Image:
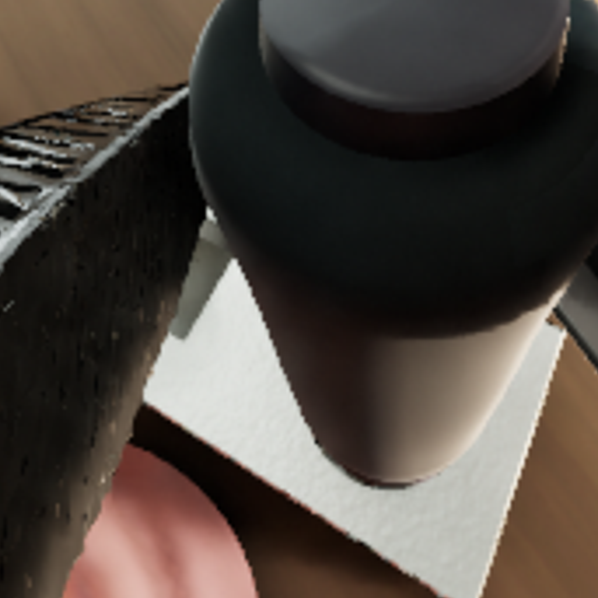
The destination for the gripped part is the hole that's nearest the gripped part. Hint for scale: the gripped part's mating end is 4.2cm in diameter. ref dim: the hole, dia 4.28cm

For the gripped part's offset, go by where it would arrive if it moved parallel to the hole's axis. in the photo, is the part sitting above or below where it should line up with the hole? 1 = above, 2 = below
2
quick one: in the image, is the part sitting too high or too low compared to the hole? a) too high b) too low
b
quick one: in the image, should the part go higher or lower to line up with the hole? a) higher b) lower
a
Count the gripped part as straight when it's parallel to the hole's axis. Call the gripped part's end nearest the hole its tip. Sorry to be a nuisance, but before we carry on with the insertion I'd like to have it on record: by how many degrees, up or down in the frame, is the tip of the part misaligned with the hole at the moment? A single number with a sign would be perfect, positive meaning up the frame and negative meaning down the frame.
-7°
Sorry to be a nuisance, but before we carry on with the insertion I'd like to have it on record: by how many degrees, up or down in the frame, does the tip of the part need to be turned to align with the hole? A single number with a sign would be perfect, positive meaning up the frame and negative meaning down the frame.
+7°
